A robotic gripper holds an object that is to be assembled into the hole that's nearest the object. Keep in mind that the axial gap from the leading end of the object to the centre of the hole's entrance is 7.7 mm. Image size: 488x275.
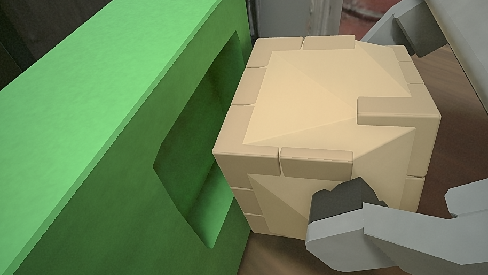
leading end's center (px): [254, 138]
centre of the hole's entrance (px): [223, 144]
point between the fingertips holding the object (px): [326, 143]
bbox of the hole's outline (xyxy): [145, 23, 257, 254]
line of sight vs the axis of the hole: 68°
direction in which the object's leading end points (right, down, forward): [-0.97, -0.05, 0.24]
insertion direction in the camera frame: [-0.96, -0.15, 0.22]
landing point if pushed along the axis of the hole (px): [236, 135]

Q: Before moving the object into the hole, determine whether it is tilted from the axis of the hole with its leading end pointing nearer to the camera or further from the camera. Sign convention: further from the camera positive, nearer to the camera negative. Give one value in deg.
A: 1

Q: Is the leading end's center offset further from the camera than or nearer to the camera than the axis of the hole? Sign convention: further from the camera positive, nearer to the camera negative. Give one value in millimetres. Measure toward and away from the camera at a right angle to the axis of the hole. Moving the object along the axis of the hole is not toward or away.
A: 11.5

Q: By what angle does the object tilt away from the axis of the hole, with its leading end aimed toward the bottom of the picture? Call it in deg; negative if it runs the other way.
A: 6

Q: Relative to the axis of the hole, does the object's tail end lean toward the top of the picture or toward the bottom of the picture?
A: up
